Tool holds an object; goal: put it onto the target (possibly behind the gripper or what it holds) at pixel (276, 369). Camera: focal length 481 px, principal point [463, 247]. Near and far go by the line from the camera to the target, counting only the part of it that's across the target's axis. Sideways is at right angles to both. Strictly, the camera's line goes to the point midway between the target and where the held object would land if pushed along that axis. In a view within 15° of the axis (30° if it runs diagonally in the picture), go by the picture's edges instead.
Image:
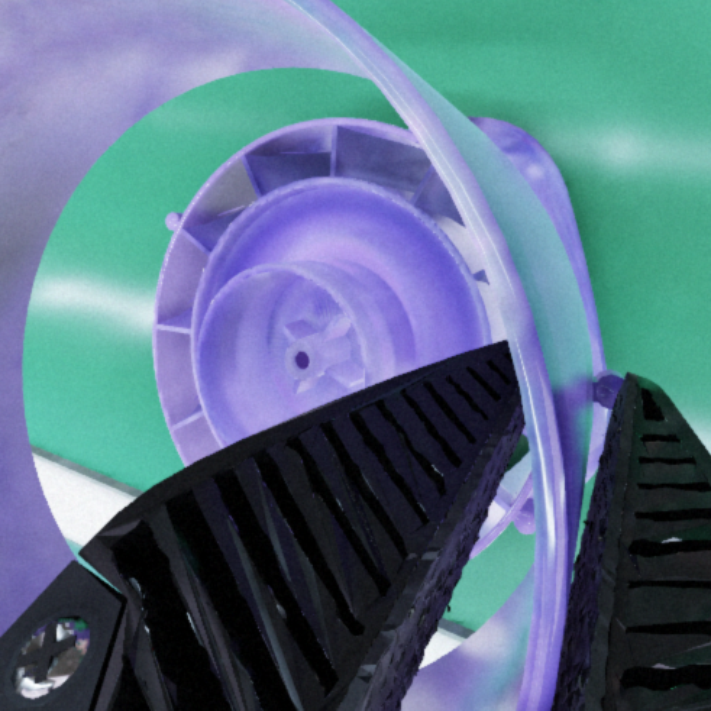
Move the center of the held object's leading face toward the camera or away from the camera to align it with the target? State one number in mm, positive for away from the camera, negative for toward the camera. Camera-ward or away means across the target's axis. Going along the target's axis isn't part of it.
10.3

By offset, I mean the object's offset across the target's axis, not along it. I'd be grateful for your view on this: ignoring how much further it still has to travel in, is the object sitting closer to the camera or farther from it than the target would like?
closer

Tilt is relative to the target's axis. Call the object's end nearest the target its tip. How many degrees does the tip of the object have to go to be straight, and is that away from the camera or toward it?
8°, toward the camera

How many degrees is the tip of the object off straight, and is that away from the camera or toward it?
8°, away from the camera
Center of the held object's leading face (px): [265, 370]
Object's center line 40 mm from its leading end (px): [61, 442]
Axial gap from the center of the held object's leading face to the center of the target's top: 14.3 mm
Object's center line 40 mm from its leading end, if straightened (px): [30, 453]
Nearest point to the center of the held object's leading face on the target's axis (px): [228, 386]
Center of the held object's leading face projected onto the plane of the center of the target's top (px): [310, 355]
